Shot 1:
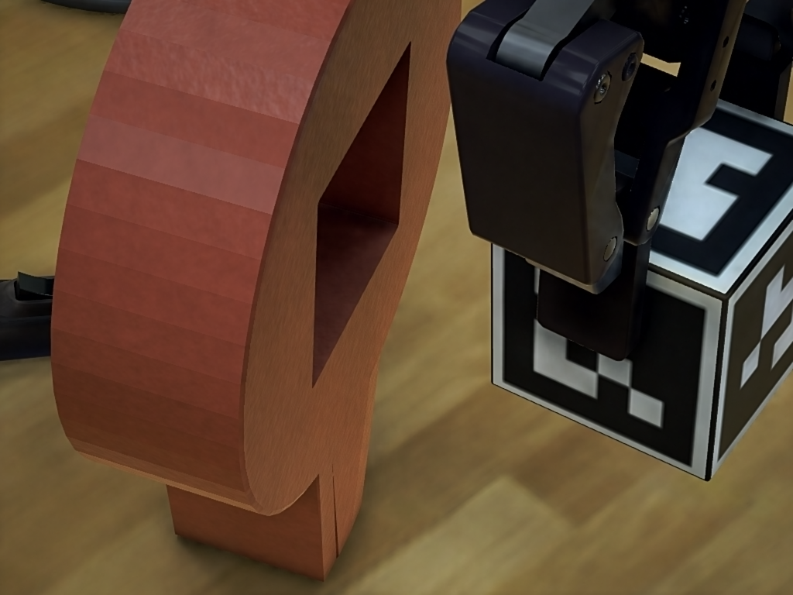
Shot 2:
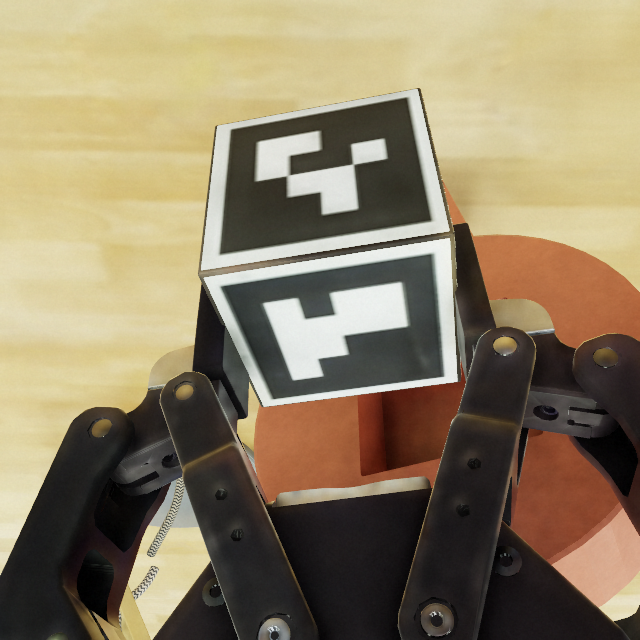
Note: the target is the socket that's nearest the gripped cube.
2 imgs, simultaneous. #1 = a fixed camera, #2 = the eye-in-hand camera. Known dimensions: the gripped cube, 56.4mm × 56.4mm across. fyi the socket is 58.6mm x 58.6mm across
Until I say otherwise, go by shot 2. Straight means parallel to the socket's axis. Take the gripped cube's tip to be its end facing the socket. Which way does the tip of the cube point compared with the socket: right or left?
Left
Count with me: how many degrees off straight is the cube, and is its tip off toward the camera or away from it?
9 degrees, away from the camera.
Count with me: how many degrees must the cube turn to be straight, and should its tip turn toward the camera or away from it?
9 degrees, toward the camera.
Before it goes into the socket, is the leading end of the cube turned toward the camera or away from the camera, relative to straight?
away
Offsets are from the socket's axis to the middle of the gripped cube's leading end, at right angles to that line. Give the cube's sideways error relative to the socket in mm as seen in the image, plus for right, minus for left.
-13.2 mm
